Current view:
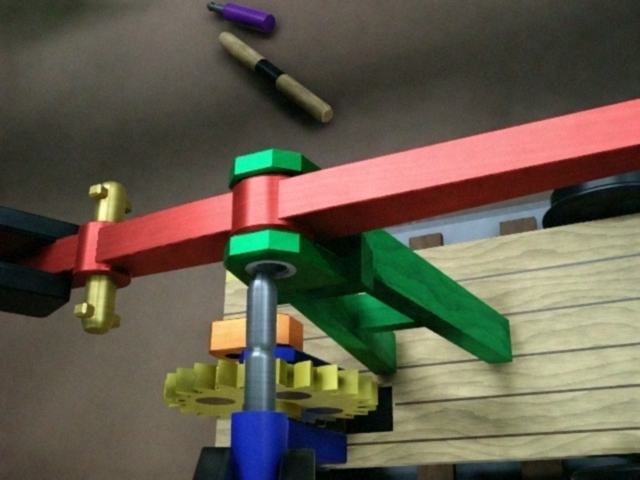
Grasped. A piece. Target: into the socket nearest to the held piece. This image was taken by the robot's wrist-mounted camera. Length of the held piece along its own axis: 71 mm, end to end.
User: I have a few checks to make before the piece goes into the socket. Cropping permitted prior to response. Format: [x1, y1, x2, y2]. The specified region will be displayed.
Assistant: [110, 190, 310, 390]
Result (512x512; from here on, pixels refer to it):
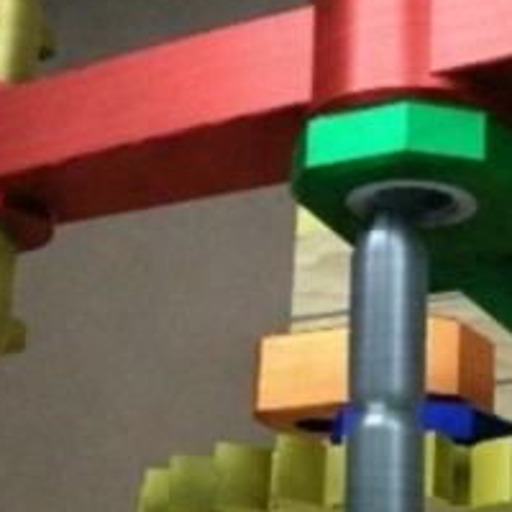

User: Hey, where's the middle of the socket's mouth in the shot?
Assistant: x=411, y=203

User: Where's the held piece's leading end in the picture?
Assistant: x=390, y=216

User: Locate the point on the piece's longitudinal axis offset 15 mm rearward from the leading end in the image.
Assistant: x=387, y=381

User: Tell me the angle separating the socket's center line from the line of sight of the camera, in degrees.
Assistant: 69

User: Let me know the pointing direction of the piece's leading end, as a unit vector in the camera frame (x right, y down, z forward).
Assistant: [0.00, -0.96, 0.29]

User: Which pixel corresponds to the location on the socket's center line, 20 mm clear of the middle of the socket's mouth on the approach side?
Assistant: x=404, y=418

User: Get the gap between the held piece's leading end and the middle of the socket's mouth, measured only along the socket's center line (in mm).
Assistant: 1

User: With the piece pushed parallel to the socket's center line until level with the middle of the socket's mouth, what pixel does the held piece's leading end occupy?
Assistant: x=390, y=203

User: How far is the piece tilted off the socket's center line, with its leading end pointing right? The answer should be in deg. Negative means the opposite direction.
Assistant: -1

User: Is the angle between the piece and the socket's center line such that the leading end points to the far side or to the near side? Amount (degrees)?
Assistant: 6° to the near side
